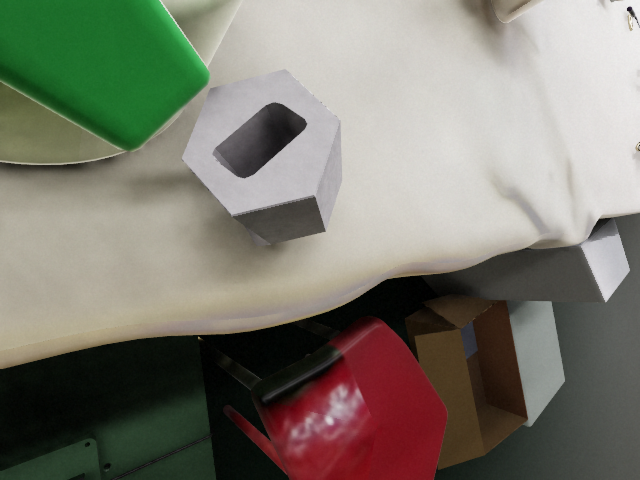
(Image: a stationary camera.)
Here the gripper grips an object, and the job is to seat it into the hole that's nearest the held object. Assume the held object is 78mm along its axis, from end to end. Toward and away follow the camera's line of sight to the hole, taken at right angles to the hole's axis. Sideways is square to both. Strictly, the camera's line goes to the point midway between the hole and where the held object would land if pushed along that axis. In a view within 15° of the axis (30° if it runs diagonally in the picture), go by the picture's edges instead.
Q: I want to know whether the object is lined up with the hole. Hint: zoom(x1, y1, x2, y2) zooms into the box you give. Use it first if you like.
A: zoom(0, 0, 360, 360)
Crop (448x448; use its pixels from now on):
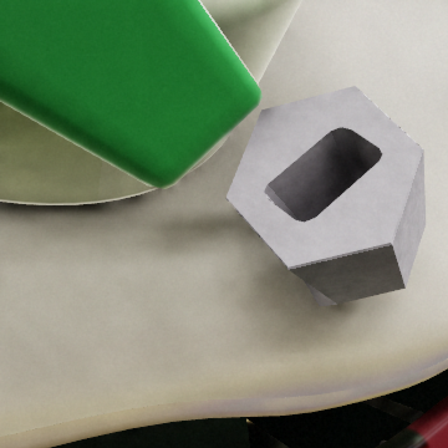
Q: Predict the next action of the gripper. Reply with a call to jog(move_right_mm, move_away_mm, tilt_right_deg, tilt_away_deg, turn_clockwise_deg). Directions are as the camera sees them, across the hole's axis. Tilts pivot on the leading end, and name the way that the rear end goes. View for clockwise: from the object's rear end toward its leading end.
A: jog(13.6, 0.1, 4, -1, 0)
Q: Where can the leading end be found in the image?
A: [197, 131]
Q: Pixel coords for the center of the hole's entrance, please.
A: [322, 172]
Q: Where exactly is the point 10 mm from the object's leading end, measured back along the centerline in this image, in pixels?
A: [143, 85]
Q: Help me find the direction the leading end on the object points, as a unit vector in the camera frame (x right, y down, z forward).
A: [0.15, 0.15, 0.98]
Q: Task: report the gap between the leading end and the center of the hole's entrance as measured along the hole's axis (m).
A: 0.0280
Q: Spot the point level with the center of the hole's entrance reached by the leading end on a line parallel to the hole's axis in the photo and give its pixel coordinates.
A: [272, 209]
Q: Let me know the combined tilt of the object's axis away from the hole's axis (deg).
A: 4
